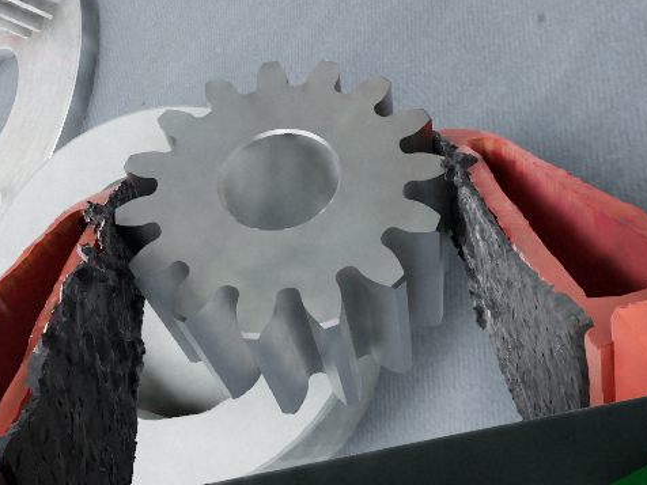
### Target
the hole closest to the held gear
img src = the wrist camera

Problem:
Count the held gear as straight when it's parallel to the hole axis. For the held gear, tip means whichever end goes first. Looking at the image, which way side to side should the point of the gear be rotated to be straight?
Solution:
Left
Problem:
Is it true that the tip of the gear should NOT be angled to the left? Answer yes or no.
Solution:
no
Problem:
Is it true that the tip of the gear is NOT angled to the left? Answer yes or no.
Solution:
yes
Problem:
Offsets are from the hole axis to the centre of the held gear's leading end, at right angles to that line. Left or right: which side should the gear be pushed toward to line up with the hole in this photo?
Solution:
left
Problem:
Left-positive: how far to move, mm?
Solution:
28 mm
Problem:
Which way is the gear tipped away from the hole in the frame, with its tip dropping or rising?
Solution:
dropping
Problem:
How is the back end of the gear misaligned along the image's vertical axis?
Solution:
Tilted up
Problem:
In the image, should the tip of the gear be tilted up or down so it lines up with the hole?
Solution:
up
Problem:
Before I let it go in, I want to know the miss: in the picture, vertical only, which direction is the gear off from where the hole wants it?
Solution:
Down
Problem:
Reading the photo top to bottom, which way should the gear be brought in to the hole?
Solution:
Toward the top
